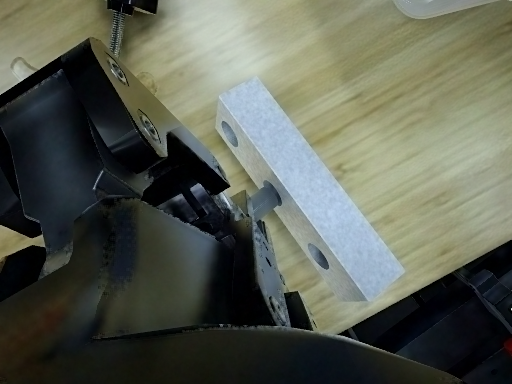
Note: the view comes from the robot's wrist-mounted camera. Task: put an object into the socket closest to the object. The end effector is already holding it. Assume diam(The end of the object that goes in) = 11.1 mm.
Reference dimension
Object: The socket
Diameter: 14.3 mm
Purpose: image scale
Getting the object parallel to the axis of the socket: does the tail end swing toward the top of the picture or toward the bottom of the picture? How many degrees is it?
5° up
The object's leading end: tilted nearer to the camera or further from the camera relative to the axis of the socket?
further
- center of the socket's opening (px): (272, 193)
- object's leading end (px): (269, 196)
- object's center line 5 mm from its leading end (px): (262, 202)
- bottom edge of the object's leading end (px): (277, 205)
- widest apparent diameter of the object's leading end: 24 px
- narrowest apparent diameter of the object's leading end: 11 px
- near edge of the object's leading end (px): (274, 193)
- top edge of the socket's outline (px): (264, 180)
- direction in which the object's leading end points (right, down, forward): [0.70, -0.55, 0.46]
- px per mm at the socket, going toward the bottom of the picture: 2.1
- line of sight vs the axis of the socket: 71°
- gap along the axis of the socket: 2 mm
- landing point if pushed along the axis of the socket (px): (273, 194)
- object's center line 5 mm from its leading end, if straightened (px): (261, 202)
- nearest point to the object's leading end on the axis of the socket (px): (268, 195)
